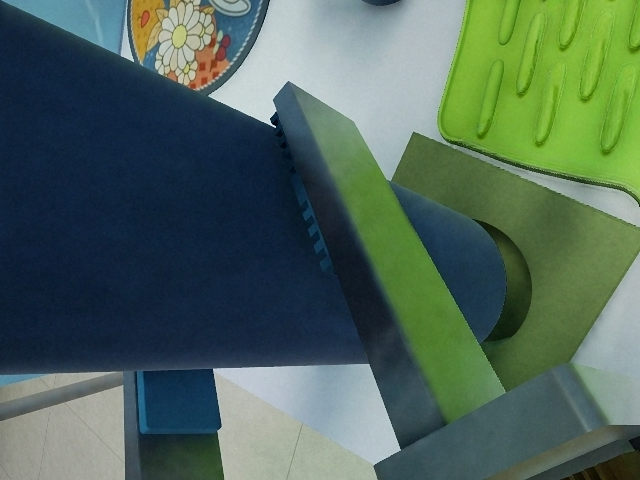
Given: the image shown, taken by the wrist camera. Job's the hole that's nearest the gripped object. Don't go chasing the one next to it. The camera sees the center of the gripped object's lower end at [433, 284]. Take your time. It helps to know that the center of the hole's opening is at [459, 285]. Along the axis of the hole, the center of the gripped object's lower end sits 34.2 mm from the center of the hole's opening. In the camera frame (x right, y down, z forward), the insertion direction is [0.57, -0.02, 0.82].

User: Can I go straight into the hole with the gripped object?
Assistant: Not yet. Tilt the gripped object's tail end 13° down in the image and 4° toward the camera, pivoting on its leading end. Shift the gripped object 3 mm down in the image and 1 mm away from the camera. Then slide it straight in.

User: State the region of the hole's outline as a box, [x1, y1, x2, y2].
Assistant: [397, 217, 532, 353]

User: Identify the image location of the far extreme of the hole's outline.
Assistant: [400, 301]

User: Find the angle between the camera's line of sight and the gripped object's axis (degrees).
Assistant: 29°

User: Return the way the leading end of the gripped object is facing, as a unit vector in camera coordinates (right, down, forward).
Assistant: [0.66, 0.17, 0.73]

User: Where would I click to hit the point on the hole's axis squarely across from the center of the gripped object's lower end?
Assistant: [432, 293]

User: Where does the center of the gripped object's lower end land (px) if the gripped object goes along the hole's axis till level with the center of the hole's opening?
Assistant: [460, 277]

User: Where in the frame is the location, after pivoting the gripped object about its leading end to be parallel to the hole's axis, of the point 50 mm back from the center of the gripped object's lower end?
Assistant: [377, 298]
